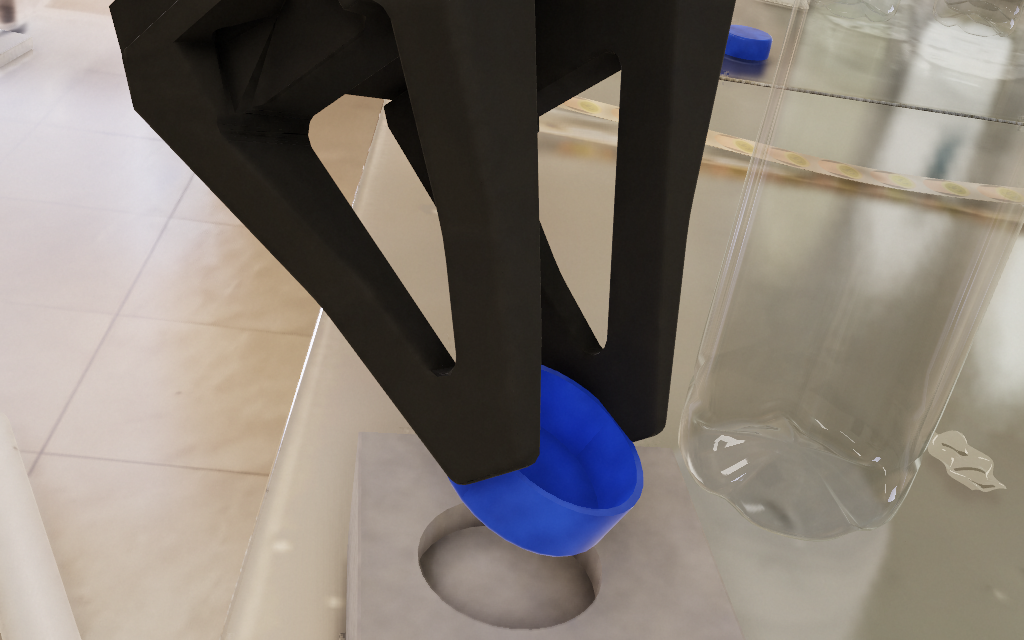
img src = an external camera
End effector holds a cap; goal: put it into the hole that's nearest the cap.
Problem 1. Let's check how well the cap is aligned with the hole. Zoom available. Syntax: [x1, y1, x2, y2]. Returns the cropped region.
[230, 230, 640, 640]
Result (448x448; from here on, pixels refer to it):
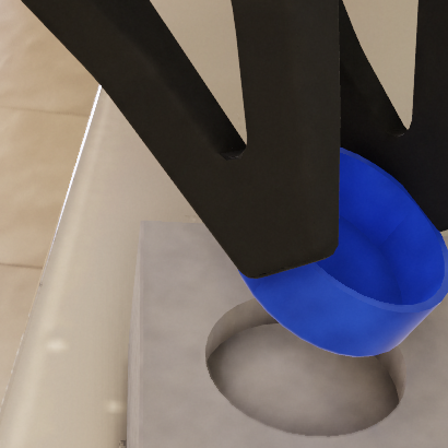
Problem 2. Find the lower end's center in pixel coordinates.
(317, 274)
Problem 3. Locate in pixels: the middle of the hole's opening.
(306, 359)
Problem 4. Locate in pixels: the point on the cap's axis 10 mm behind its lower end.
(356, 227)
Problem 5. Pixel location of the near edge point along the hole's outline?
(292, 433)
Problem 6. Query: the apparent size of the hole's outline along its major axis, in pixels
204
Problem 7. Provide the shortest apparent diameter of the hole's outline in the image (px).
139
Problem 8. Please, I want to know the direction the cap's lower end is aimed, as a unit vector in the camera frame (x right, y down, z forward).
[-0.52, 0.70, 0.50]
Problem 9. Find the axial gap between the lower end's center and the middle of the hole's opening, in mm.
26.4
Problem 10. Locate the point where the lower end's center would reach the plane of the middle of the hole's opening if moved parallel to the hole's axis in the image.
(290, 412)
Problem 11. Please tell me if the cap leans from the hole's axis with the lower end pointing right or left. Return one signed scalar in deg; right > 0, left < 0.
-23
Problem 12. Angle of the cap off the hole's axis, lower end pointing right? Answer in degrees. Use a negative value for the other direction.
-23
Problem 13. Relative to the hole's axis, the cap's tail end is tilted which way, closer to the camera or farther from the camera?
closer
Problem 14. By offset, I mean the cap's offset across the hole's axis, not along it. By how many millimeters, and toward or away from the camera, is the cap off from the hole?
12.0 mm toward the camera.
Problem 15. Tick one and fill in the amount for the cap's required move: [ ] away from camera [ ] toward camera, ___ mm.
Away from camera, 12.0 mm
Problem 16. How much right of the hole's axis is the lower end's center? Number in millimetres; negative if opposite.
-0.9
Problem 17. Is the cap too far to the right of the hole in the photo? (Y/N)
N
